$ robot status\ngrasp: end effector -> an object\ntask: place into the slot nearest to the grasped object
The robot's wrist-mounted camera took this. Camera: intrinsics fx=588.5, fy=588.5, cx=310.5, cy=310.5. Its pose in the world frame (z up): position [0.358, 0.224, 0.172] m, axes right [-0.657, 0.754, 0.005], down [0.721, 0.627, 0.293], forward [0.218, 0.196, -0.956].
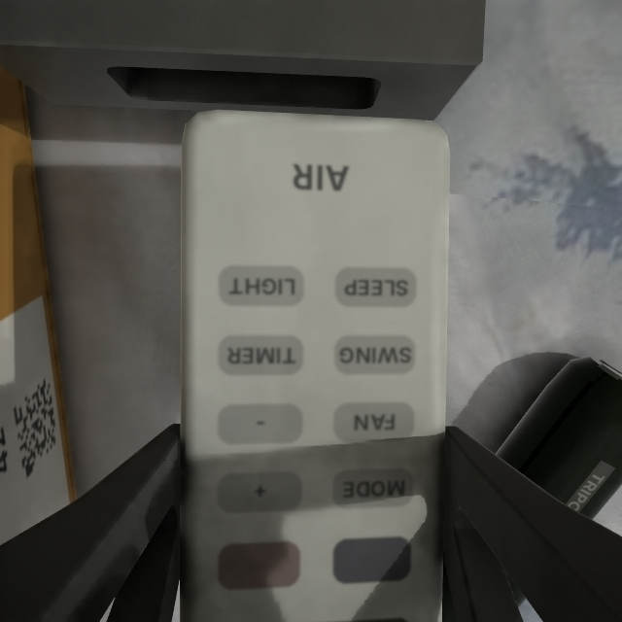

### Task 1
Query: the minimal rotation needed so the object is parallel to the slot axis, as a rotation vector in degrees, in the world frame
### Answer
[0, 1, -2]
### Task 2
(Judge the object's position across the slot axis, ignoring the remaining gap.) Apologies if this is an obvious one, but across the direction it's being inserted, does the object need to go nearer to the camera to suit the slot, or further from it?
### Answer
further
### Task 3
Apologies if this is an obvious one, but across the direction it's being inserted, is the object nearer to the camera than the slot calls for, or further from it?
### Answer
nearer
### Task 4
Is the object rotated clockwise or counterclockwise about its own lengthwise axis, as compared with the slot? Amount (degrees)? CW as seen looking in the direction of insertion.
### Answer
7° clockwise
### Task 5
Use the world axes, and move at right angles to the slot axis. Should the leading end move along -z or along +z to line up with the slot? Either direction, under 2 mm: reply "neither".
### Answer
-z
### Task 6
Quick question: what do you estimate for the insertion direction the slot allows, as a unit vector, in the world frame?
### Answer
[-0.75, -0.61, -0.25]
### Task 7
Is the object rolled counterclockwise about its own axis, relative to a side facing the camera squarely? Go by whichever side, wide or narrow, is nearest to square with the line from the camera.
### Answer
no
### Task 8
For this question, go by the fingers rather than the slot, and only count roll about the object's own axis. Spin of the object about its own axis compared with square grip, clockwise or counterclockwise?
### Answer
clockwise
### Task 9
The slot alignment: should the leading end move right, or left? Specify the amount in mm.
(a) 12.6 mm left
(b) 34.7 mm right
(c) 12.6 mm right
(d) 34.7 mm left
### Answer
a
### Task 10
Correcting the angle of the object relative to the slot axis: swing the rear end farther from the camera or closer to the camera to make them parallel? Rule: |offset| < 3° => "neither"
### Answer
neither
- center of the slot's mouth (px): (247, 89)
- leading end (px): (315, 123)
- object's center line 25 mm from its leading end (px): (313, 260)
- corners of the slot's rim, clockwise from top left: (100, 65), (383, 78), (371, 110), (132, 99)
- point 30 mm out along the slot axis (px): (242, 251)
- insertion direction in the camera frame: [0.04, -1.00, -0.04]
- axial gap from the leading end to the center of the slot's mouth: 6.4 mm
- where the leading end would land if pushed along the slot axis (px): (316, 87)
